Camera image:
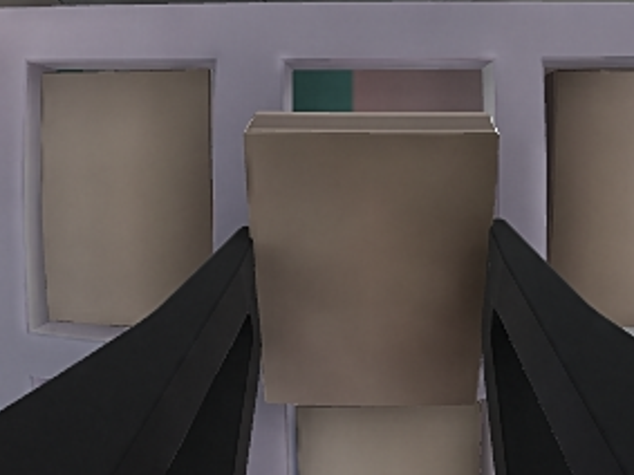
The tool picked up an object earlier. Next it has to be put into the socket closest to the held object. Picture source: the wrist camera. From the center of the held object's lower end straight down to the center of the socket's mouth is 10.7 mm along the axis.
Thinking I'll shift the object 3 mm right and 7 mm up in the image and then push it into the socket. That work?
No. Tilt the object's tail end 21° up in the image, pivoting on its leading end. Then make that move, and slide it straight in.

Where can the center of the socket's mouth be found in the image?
(390, 210)

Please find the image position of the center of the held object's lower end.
(371, 256)

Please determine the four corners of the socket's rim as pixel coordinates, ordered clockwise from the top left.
(282, 60), (494, 58), (496, 352), (284, 355)

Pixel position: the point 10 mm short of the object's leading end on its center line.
(370, 287)

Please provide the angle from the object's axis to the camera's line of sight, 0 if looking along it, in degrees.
30°

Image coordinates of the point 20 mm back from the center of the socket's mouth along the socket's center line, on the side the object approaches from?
(393, 221)

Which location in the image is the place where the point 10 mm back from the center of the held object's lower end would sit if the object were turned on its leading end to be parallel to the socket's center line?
(371, 266)

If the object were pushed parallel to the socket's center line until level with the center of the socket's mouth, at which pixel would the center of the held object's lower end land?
(371, 247)

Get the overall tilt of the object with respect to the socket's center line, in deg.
21°
